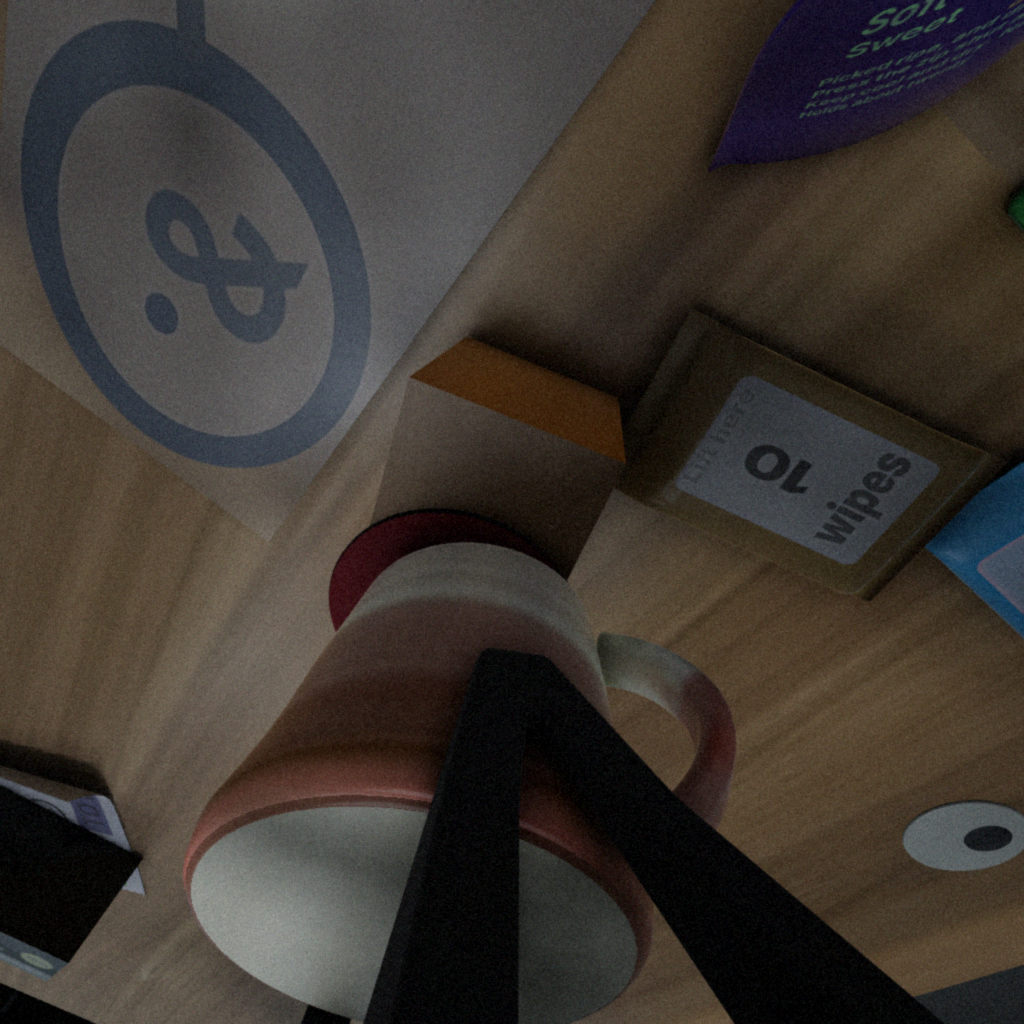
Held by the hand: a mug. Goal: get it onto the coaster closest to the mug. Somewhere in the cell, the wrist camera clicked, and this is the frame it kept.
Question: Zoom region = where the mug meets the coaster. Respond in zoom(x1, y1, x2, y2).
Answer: zoom(200, 330, 780, 910)
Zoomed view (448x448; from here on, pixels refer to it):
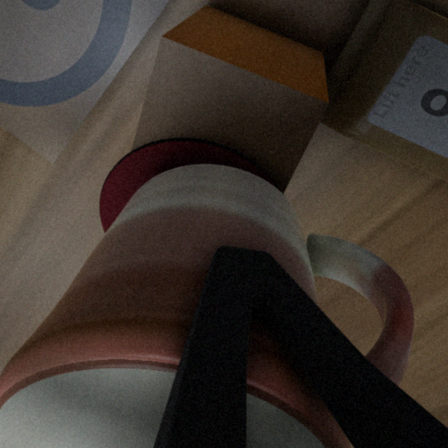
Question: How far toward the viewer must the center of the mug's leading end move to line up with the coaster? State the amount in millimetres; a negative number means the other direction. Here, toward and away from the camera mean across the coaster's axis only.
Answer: -10.1
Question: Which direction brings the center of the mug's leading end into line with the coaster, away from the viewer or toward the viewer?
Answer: Away
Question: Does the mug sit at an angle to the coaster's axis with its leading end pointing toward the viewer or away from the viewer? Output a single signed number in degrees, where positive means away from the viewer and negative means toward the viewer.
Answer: 0
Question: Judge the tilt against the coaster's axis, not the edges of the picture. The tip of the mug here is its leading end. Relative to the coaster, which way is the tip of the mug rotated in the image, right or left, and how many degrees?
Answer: Left, 3 degrees
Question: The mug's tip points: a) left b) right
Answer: a
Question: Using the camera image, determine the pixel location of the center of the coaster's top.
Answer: (193, 228)
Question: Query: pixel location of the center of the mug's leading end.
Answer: (213, 238)
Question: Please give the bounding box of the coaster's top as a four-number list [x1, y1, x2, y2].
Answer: [99, 139, 293, 299]
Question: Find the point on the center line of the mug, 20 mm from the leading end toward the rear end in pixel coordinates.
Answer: (205, 274)
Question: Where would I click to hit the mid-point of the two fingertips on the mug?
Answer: (183, 352)
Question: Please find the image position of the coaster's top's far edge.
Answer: (173, 293)
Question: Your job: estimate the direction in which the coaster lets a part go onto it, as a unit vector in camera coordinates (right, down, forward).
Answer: [0.13, -0.45, 0.88]
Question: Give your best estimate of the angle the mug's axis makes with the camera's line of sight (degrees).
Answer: 43 deg
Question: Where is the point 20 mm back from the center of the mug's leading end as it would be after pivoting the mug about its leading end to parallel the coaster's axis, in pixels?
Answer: (202, 273)
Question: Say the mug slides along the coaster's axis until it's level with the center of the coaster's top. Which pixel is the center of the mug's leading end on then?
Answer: (219, 218)
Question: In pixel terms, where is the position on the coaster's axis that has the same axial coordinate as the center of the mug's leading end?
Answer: (186, 248)
